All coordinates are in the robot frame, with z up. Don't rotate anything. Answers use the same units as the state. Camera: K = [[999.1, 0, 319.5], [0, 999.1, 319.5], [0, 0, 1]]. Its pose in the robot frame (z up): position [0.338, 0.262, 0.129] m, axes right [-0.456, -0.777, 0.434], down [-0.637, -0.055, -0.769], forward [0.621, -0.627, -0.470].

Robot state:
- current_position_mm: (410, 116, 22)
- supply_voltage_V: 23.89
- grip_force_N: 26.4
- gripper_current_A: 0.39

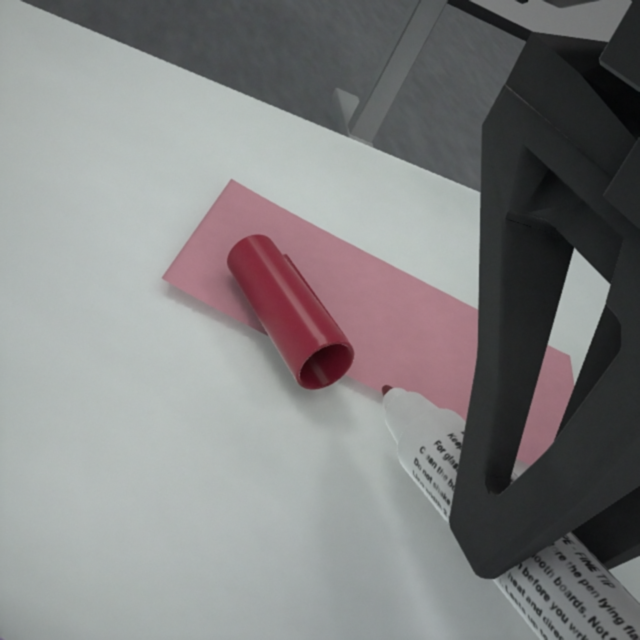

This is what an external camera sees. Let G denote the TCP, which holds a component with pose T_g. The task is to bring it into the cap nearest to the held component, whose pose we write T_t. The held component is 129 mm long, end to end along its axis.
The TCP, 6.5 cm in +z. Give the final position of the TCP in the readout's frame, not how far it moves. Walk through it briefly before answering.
Now at (410, 116, 22)
Move by (0, 0, 65)
x: 410 + 0 = 410
y: 116 + 0 = 116
z: 22 + 65 = 87
Answer: (410, 116, 87)
